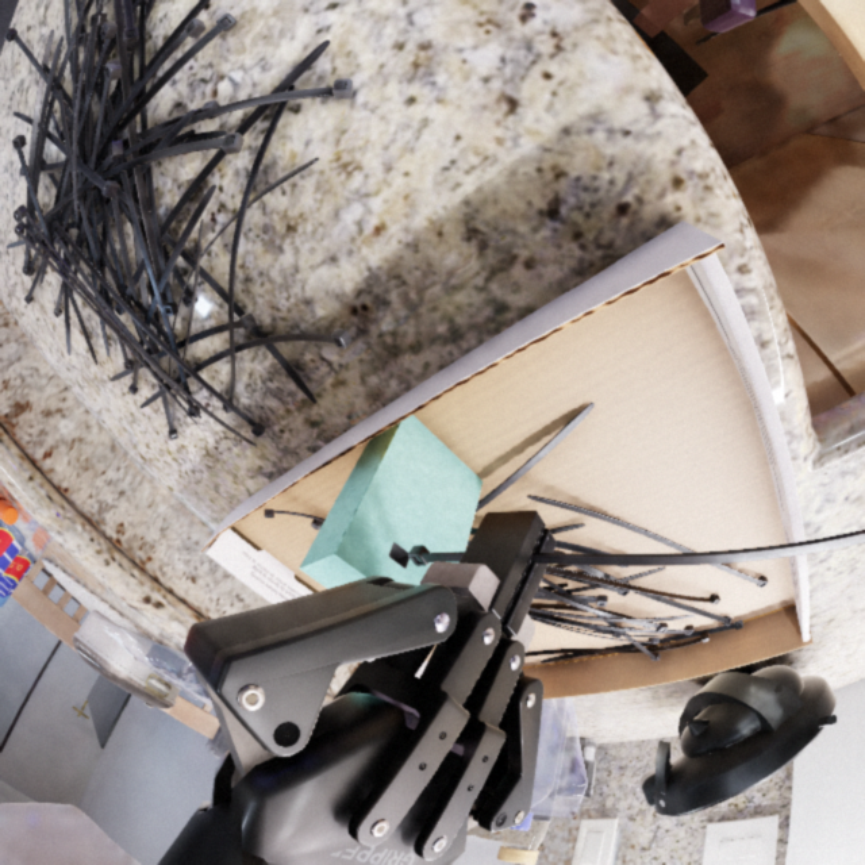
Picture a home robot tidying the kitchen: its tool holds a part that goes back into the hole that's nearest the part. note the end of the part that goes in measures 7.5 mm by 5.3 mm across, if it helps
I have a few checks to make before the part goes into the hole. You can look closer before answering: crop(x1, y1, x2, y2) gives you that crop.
crop(350, 480, 490, 620)
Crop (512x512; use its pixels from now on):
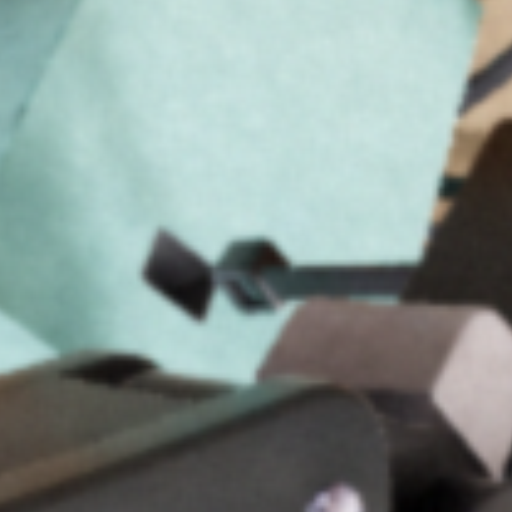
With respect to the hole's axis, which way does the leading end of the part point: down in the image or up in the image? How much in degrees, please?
Up, 14°
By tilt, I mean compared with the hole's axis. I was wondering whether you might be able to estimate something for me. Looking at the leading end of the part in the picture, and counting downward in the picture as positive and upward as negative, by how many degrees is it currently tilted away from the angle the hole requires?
-14°
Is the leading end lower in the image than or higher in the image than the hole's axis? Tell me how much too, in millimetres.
Lower, 2 mm
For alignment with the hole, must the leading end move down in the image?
No
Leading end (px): (232, 277)
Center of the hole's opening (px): (181, 275)
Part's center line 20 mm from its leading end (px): (365, 278)
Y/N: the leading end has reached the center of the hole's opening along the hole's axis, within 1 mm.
No
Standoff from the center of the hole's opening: 8 mm
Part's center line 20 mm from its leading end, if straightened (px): (359, 231)
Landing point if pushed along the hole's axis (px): (185, 293)
